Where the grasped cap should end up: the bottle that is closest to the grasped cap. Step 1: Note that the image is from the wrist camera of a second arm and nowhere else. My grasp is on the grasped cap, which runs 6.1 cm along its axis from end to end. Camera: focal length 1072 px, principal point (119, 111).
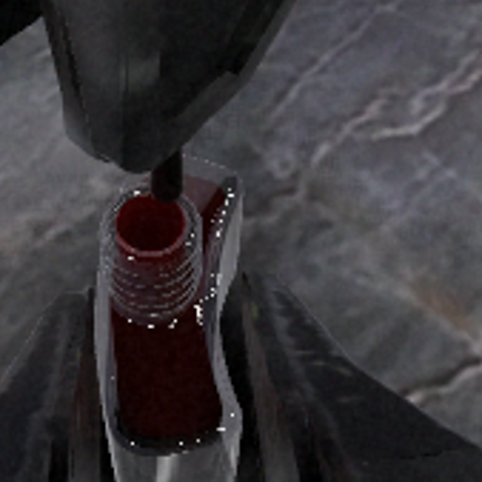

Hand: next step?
Swing the grasped cap's top 4° left and 2° closer to the camera, pivoting on its leading end. Move the grasped cap 2 mm left and 2 mm closer to the camera. Then guide it straight in.
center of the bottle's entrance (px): (150, 222)
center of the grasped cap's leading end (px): (166, 193)
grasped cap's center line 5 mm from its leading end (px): (167, 166)
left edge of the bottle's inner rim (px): (117, 225)
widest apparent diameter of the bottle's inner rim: 65 px
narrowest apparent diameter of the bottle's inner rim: 56 px
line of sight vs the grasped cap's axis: 35°
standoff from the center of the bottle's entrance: 2 mm
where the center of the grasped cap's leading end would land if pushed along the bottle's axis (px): (166, 201)
